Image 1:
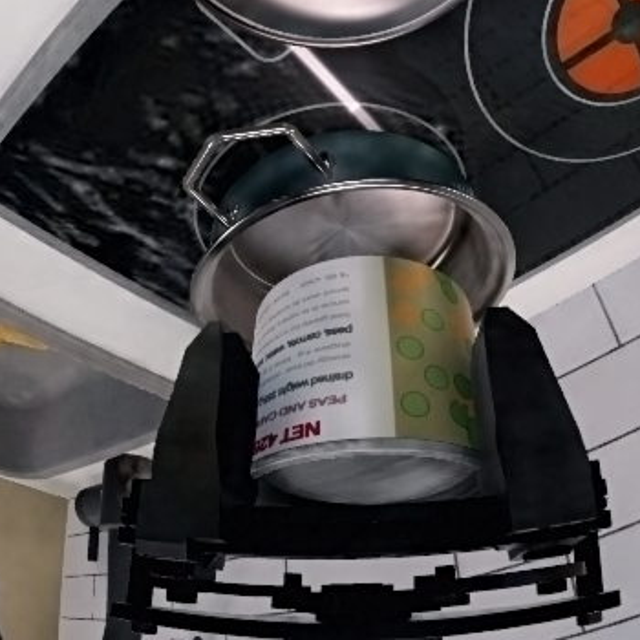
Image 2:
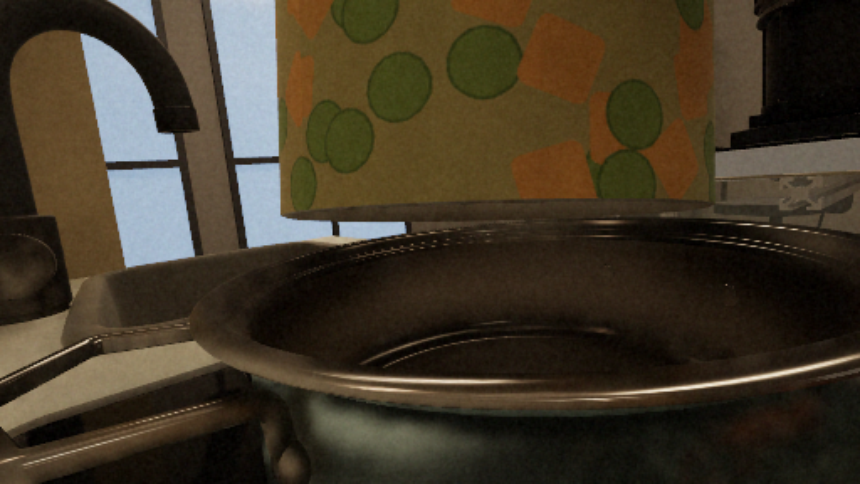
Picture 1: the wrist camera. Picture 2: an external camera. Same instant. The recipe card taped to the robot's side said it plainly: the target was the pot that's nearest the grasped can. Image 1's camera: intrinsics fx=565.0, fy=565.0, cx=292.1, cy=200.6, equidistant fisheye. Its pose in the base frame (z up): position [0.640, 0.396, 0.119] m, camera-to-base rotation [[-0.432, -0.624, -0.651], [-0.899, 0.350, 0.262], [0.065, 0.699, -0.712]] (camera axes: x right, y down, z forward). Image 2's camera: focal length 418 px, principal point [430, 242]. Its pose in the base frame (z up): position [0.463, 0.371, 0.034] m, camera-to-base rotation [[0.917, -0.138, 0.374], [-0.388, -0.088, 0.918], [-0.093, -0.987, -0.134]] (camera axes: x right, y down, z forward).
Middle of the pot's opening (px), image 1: [356, 302]
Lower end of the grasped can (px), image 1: [363, 329]
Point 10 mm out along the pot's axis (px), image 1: [361, 330]
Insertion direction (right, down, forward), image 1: [-0.06, -0.70, 0.71]
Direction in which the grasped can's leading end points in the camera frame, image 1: [0.05, -0.65, 0.76]
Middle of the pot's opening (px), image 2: [513, 250]
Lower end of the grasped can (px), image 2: [483, 216]
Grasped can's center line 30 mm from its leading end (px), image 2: [480, 37]
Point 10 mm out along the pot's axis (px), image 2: [509, 193]
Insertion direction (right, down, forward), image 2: [0.09, 0.99, 0.13]
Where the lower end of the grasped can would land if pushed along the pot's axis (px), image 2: [486, 254]
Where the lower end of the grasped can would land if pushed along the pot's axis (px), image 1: [360, 311]

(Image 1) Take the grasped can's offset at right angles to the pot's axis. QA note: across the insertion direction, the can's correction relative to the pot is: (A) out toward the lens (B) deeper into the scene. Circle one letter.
A

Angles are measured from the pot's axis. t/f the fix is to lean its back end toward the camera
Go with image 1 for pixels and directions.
false

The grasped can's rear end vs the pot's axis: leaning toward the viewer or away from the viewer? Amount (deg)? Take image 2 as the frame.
Away, 7 degrees

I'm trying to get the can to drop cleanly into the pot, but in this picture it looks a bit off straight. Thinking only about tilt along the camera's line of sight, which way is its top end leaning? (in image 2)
Away from the camera
